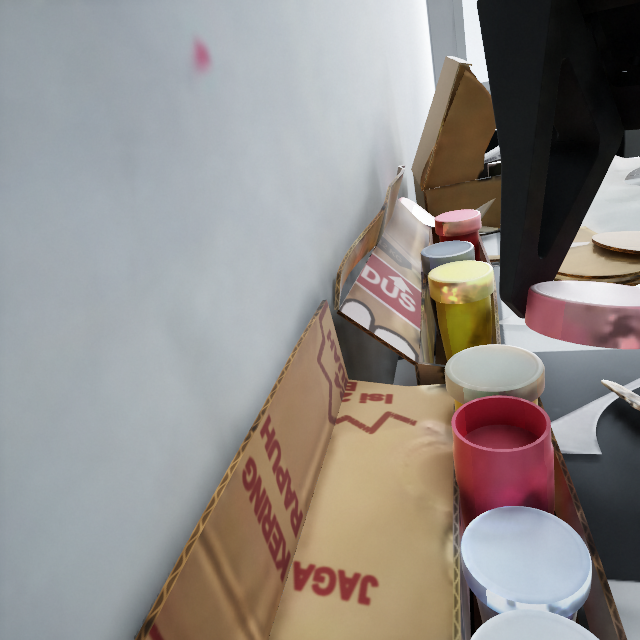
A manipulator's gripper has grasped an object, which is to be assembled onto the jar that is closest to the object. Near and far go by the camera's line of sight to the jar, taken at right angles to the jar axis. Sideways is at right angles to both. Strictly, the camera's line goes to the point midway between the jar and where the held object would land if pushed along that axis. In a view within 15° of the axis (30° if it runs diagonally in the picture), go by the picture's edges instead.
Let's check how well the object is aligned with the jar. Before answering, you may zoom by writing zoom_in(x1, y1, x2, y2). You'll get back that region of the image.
zoom_in(340, 200, 640, 500)
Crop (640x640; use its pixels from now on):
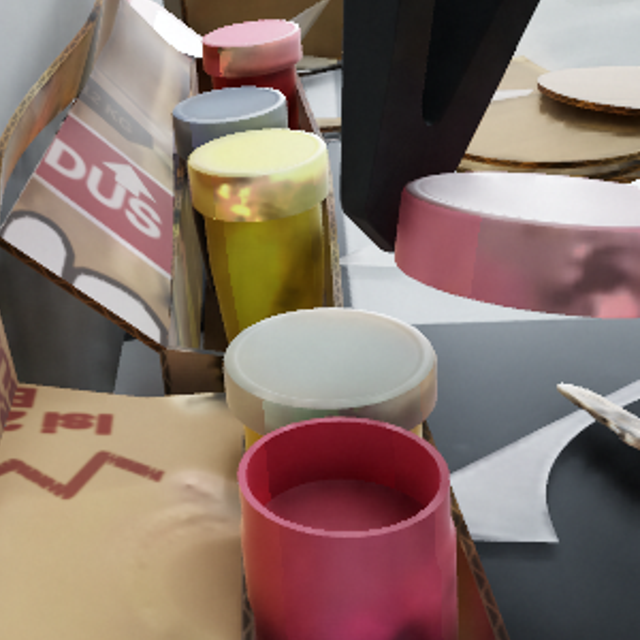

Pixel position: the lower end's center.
(540, 276)

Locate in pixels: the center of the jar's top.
(340, 472)

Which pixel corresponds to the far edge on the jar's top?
(345, 416)

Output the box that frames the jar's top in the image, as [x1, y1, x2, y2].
[238, 417, 449, 536]

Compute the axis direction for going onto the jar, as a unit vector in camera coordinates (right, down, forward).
[0.20, 0.90, 0.39]

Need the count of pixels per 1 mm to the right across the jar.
8.5

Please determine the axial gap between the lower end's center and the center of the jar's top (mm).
25.1 mm

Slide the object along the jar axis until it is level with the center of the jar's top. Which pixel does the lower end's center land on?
(538, 464)

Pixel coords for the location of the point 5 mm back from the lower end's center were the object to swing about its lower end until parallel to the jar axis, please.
(540, 235)

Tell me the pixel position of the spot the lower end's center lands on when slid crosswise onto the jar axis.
(327, 293)

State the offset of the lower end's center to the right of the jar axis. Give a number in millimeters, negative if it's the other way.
22.2

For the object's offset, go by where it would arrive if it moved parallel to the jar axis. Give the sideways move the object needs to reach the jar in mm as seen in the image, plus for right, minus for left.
-22.2 mm

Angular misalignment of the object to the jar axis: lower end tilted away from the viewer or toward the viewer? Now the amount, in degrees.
Toward, 11.8°

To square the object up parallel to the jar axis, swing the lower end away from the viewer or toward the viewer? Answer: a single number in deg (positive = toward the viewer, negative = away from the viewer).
-11.8
